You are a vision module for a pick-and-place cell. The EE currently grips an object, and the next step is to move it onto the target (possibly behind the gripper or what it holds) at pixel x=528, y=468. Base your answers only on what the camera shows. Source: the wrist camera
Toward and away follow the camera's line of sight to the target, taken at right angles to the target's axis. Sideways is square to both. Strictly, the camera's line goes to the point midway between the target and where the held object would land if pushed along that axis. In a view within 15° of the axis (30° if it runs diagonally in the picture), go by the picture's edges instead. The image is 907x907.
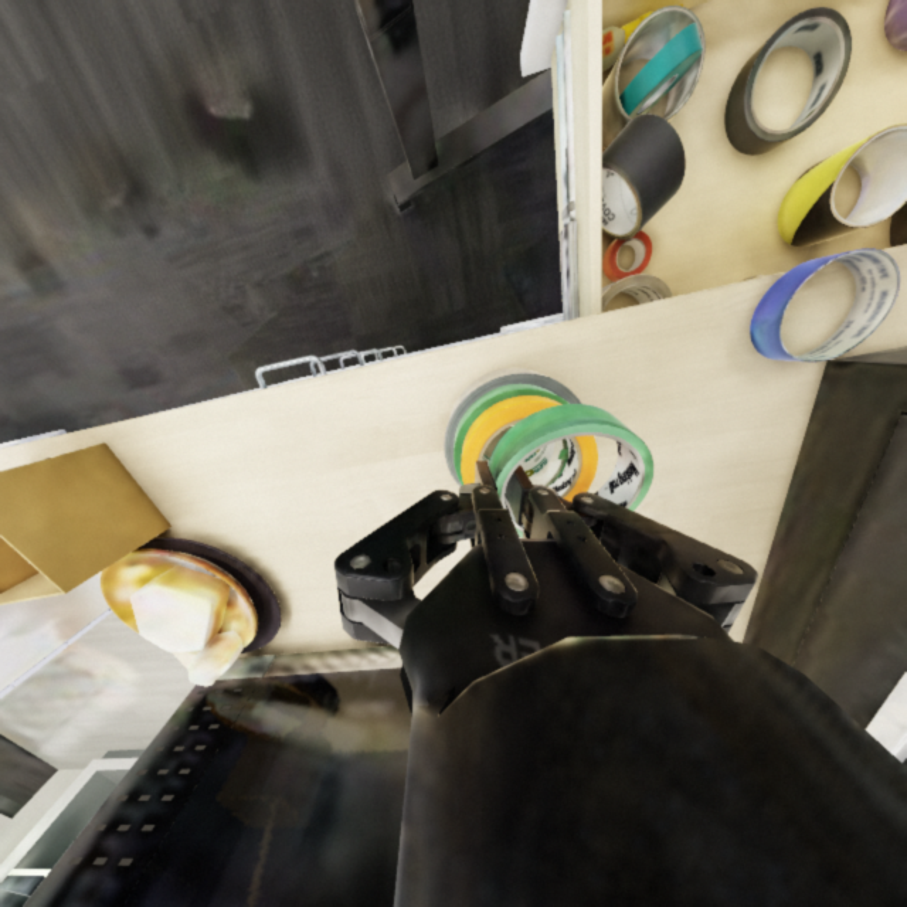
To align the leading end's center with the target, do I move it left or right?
left
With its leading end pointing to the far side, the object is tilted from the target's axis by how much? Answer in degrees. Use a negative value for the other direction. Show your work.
If it were straight, the object would be seen about 31° from end-on
It's seen about 41° from end-on
Its back end leans 41 - 31 = 10° to the far side, so its leading end points to the near side
Final answer: -10
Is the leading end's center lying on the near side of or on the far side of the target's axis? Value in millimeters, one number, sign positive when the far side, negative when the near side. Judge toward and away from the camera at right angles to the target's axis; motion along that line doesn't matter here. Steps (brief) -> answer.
Leading end at (556, 467), target at (528, 468)
Gap along the axis ≈ 29.0 mm
Pushed straight on, it lands at (545, 451)
Its miss has a component of 8.0 px to the near side
Scale that way ≈ 1.16 px/mm
Offset = 8.0 / 1.16 = 6.9 mm
Final answer: -6.9
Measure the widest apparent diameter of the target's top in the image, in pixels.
138 px
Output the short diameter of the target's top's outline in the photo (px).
120 px
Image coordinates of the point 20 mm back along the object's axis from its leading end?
(567, 487)
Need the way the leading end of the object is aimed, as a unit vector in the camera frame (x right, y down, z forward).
[-0.01, -0.55, 0.84]
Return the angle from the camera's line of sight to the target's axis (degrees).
29 degrees
